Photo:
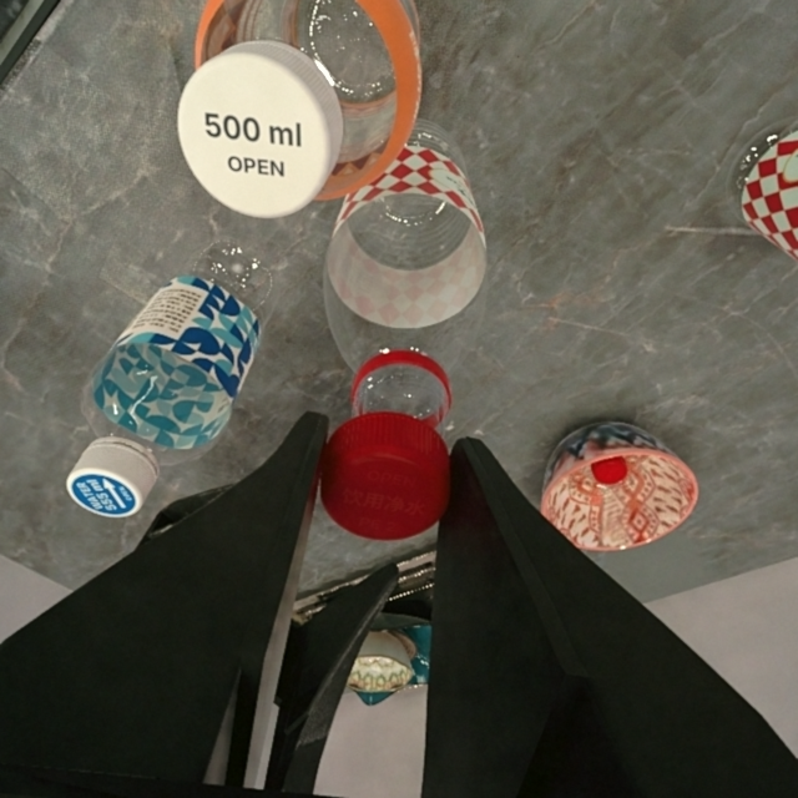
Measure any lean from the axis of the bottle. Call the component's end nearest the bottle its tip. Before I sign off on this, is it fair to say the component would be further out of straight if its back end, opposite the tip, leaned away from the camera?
No
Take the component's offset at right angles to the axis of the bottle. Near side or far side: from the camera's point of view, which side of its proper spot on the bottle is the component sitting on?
Near side
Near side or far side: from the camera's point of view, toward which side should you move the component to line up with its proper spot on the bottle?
Far side
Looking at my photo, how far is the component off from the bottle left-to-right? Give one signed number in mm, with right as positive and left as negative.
-3 mm
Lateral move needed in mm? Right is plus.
3 mm
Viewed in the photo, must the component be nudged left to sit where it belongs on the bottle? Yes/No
No
